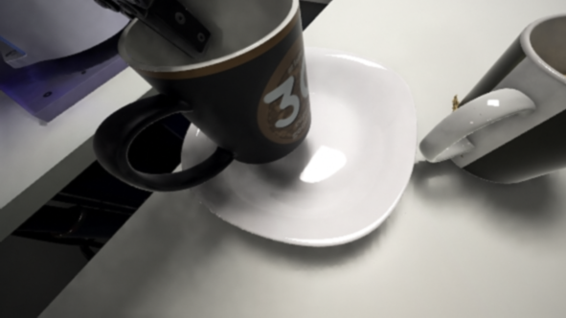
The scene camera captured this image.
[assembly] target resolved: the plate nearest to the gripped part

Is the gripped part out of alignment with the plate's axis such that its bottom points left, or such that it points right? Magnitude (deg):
1° right
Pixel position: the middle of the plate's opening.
(302, 114)
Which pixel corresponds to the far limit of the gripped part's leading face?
(257, 91)
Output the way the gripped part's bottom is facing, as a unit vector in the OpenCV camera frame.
[0.10, 0.50, 0.86]
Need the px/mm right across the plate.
1.0
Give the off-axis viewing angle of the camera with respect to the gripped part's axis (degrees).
42
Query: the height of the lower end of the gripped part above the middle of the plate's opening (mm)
4
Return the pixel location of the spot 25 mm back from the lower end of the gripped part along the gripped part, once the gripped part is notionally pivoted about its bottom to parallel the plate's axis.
(255, 103)
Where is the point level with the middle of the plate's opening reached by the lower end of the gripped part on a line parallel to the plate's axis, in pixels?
(266, 124)
